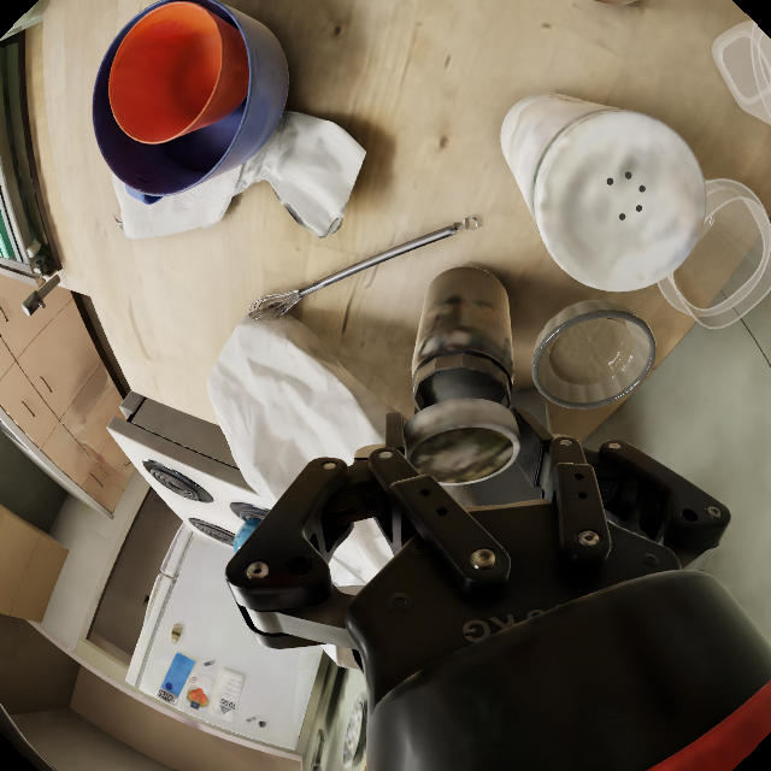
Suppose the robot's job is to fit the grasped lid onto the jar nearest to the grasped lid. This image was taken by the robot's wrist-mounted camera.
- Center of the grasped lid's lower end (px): (459, 436)
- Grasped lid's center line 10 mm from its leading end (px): (461, 454)
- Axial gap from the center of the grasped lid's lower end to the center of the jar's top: 19.4 mm
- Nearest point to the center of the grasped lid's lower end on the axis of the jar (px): (458, 433)
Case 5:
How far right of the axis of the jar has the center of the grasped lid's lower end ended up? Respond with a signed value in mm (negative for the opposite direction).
0.5
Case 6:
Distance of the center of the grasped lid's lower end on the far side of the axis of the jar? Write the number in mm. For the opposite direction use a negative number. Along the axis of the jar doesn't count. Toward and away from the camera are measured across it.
1.9
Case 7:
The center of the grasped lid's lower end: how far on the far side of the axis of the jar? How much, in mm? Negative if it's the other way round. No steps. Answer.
1.9
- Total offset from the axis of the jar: 2.0 mm
